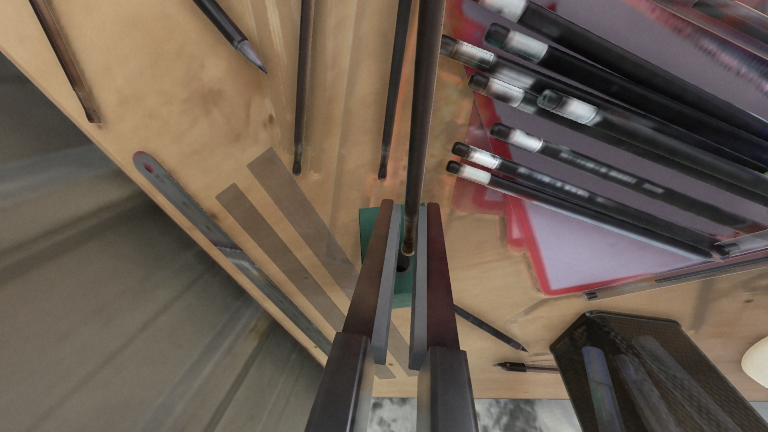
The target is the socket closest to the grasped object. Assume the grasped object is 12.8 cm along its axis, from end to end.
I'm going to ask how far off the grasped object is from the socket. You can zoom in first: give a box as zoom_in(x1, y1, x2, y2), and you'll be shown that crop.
zoom_in(350, 190, 450, 290)
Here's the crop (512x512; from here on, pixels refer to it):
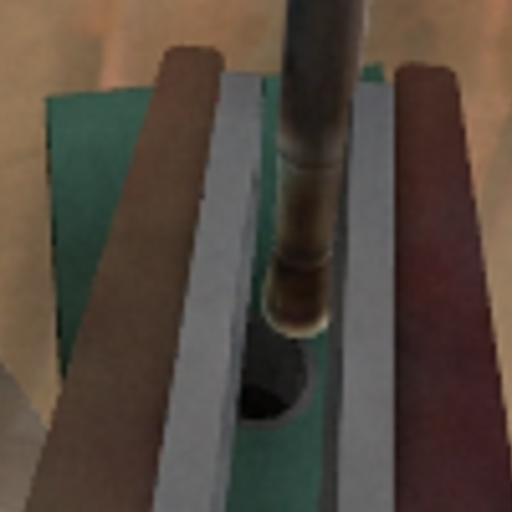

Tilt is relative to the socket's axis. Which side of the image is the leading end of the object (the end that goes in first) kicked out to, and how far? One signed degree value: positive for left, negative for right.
-3°

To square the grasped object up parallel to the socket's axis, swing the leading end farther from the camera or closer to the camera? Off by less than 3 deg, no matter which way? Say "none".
farther

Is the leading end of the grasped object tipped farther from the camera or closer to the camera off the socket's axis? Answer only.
closer

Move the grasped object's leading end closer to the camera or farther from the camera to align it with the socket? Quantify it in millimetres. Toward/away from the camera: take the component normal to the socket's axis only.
2.3 mm closer

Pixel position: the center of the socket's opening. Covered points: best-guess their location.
(256, 370)

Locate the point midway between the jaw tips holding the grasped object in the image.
(301, 155)

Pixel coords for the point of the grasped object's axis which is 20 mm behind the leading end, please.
(314, 134)

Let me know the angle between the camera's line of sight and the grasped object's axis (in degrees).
41

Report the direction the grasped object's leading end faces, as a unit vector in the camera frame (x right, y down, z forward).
[0.01, 0.76, 0.65]

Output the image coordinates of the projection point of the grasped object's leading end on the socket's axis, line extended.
(262, 330)

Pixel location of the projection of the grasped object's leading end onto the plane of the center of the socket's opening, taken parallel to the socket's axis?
(289, 352)
